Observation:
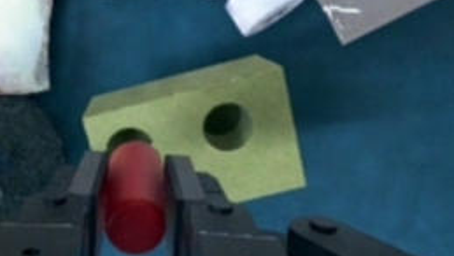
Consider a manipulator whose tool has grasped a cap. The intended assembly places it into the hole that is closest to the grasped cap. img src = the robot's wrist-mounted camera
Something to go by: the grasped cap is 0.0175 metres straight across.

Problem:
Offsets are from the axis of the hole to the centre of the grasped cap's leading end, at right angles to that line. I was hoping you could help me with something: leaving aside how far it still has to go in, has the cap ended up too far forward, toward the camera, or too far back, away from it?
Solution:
forward

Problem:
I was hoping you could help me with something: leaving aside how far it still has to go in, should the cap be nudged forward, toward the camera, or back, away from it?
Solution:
back

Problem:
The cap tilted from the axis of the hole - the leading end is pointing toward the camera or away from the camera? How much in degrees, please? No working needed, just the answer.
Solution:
0.5 degrees away

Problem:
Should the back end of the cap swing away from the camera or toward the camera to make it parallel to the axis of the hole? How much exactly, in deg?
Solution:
0.5 degrees away

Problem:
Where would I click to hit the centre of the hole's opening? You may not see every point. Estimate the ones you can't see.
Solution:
(130, 151)

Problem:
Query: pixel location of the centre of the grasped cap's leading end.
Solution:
(135, 167)

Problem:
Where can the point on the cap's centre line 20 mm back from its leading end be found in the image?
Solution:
(135, 190)

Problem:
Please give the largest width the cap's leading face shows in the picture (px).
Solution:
55

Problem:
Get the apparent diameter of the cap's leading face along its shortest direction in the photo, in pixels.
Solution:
52

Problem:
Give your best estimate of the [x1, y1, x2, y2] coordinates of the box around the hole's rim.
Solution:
[106, 128, 154, 174]

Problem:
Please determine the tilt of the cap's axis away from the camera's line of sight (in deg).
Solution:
18.9

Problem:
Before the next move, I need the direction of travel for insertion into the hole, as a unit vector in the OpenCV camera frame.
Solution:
[0.02, -0.21, 0.98]

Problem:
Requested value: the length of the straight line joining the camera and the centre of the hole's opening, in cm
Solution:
18.2 cm

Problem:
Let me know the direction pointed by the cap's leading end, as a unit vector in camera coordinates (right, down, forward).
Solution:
[0.02, -0.20, 0.98]

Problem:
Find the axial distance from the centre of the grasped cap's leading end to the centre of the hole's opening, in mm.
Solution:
27

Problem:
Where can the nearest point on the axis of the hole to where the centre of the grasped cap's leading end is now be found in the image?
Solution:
(129, 177)

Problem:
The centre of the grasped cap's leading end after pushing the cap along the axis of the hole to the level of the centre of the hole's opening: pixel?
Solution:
(136, 142)
